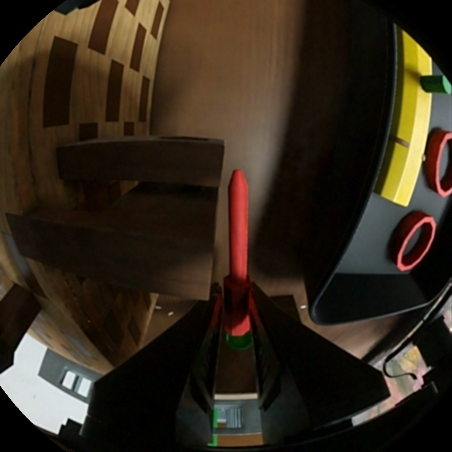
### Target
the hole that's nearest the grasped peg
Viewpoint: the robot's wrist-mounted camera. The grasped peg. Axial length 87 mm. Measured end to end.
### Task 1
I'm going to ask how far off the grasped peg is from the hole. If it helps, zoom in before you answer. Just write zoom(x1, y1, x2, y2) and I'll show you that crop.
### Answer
zoom(180, 260, 310, 390)
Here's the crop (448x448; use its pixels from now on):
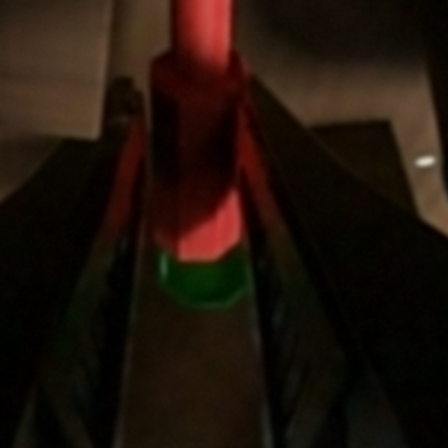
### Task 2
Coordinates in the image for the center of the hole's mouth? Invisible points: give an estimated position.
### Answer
(206, 265)
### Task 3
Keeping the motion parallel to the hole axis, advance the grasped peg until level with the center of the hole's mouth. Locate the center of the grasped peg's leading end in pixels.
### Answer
(195, 266)
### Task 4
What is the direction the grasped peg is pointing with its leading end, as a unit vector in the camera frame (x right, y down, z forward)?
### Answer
[0.02, 0.95, 0.32]
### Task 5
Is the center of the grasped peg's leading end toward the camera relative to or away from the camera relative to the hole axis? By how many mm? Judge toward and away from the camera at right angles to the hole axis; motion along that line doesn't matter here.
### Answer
0 mm
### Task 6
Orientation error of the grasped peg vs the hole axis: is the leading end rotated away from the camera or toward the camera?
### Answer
Toward
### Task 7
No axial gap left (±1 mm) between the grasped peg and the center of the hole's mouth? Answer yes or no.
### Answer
No
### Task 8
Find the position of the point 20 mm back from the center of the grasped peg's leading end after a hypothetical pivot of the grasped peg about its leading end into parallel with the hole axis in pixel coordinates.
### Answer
(197, 165)
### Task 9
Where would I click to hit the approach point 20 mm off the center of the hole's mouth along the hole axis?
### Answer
(209, 210)
